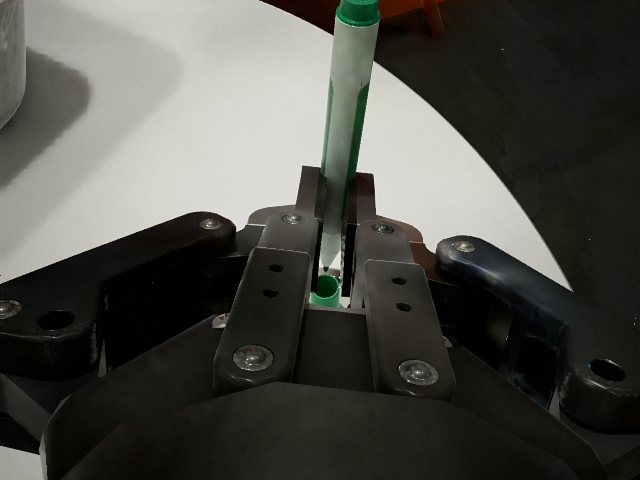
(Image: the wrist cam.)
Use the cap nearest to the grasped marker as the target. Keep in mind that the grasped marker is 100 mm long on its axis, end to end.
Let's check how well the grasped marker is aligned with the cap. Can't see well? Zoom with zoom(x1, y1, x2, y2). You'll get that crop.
zoom(280, 220, 400, 340)
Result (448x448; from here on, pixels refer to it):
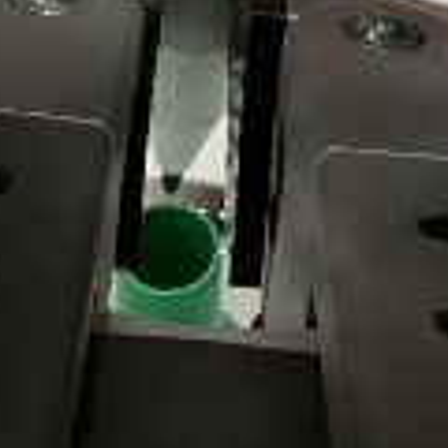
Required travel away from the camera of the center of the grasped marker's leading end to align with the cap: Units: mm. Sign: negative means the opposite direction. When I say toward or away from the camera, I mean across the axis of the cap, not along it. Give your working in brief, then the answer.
Leading end at [169, 197], cap at [167, 248]
Gap along the axis ≈ 13.7 mm
Pushed straight in, it lands at [169, 269]
Its miss has a component of 21.2 px toward the camera
Scale that way ≈ 9.08 px/mm
Offset = 21.2 / 9.08 = 2.3 mm
So: 2.3
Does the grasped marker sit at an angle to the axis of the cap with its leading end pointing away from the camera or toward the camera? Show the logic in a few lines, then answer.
Leading end at [169, 197]
20 mm back along its center line: [187, 50]
If it were straight, that would be at [168, 78]
The difference has a component of 29.9 px away from the camera
At about 9.8 px/mm, that's 29.9 / 9.8 = 3.1 mm
Its rear end leans asin(3.1 / 20) = 9° that way, so its leading end points toward the camera
So: Toward
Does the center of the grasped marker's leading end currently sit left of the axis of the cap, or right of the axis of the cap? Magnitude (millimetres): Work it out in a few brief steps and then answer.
Leading end at [169, 197], cap at [167, 248]
Gap along the axis ≈ 13.7 mm
Pushed straight in, it lands at [169, 269]
Its miss has a component of 2.5 px right
Scale that way ≈ 10.34 px/mm
Offset = 2.5 / 10.34 = 0.2 mm
So: Right, 0.2 mm
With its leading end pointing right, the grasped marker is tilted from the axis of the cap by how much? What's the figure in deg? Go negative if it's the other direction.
-5
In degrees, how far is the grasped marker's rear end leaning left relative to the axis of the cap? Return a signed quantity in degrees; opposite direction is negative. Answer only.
-5
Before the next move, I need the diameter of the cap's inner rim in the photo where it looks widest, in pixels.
97 px
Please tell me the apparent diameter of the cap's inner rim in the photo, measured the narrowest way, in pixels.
84 px
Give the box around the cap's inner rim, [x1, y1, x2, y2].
[118, 206, 215, 290]
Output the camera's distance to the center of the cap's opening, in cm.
23.4 cm
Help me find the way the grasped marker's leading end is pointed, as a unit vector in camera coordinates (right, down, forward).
[-0.07, 0.67, 0.74]
